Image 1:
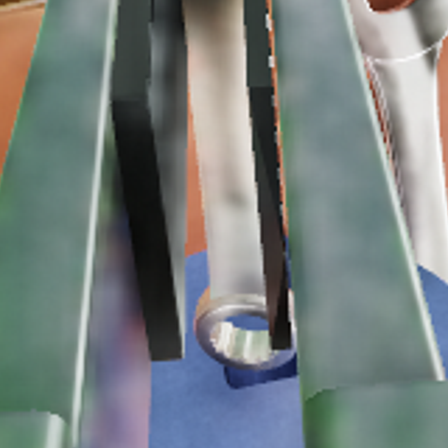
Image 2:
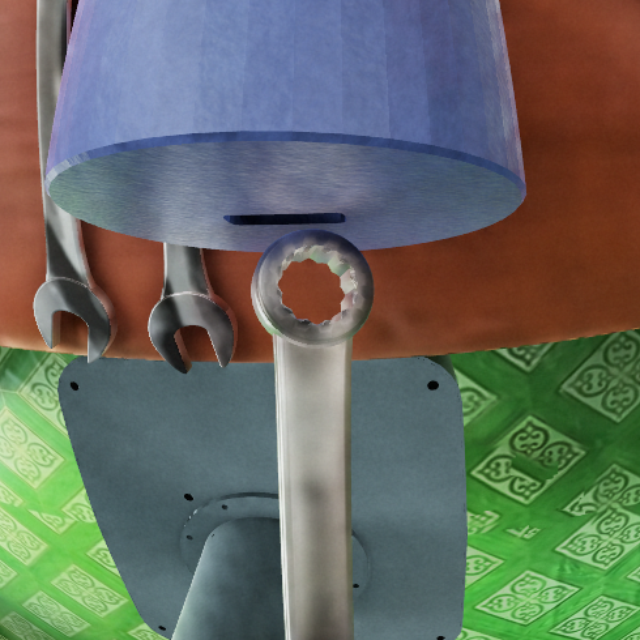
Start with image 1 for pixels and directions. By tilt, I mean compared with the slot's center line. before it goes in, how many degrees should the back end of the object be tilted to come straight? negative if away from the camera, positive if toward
-7.3°
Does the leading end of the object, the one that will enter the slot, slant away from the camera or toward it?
away
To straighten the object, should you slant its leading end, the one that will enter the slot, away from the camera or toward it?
toward
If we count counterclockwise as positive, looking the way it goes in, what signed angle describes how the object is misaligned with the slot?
-18.8°
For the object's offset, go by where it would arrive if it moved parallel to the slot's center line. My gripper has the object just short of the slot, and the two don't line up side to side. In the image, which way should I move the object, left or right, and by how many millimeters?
Right, 4 mm
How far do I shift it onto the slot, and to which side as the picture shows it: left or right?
4 mm to the right
